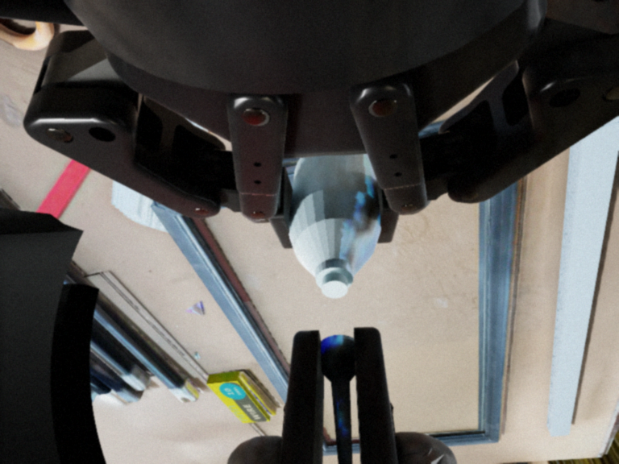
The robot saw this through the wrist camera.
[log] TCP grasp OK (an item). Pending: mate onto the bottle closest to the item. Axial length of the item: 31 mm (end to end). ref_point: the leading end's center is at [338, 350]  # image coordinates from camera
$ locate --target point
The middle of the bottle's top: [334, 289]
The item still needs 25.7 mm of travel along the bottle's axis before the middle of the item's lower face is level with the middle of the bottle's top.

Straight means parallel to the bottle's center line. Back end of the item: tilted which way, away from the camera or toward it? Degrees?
Toward the camera, 6°

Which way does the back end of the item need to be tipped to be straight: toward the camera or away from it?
The back end needs to be tipped away from the camera.

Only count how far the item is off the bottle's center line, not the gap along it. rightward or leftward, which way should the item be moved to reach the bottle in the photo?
leftward

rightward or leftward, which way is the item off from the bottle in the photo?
rightward

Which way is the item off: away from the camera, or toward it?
toward

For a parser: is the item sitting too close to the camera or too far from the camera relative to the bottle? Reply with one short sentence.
It is too close to the camera.
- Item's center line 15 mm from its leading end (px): [341, 399]
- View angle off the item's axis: 51°
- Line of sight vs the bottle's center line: 49°
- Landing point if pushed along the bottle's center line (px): [337, 282]
